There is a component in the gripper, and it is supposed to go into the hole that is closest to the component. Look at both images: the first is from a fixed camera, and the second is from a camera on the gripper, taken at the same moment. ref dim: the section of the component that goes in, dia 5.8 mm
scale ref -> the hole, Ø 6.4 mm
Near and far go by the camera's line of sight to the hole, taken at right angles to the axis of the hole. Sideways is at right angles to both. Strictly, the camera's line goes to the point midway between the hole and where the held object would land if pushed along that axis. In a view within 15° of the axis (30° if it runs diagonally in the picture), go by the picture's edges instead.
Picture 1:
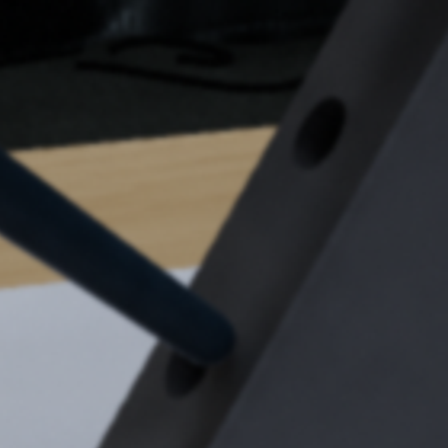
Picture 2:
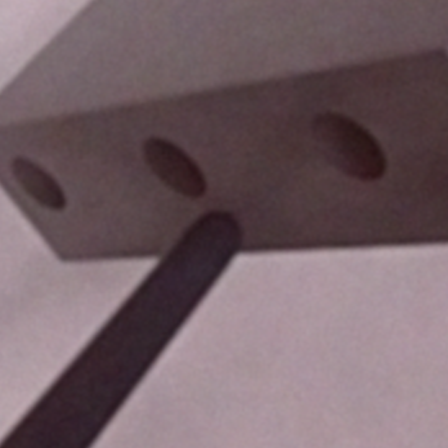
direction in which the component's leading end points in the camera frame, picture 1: [0.74, 0.41, 0.53]
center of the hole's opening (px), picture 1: (188, 363)
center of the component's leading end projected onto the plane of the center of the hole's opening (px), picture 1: (232, 354)
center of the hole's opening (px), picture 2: (174, 167)
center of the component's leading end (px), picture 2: (229, 221)
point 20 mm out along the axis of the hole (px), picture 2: (18, 341)
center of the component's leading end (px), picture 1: (226, 351)
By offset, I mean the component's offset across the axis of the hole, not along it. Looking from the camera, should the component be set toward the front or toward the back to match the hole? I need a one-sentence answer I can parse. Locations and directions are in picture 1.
It should be set toward the back.
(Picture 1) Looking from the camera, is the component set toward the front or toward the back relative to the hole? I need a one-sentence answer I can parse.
It is set toward the front.
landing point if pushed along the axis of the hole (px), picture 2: (233, 216)
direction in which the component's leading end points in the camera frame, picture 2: [0.54, -0.65, 0.54]
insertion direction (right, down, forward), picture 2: [0.59, -0.68, 0.43]
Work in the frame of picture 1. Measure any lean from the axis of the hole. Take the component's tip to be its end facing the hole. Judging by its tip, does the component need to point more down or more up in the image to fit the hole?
up
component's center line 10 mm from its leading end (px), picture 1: (136, 288)
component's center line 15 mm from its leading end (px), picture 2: (126, 347)
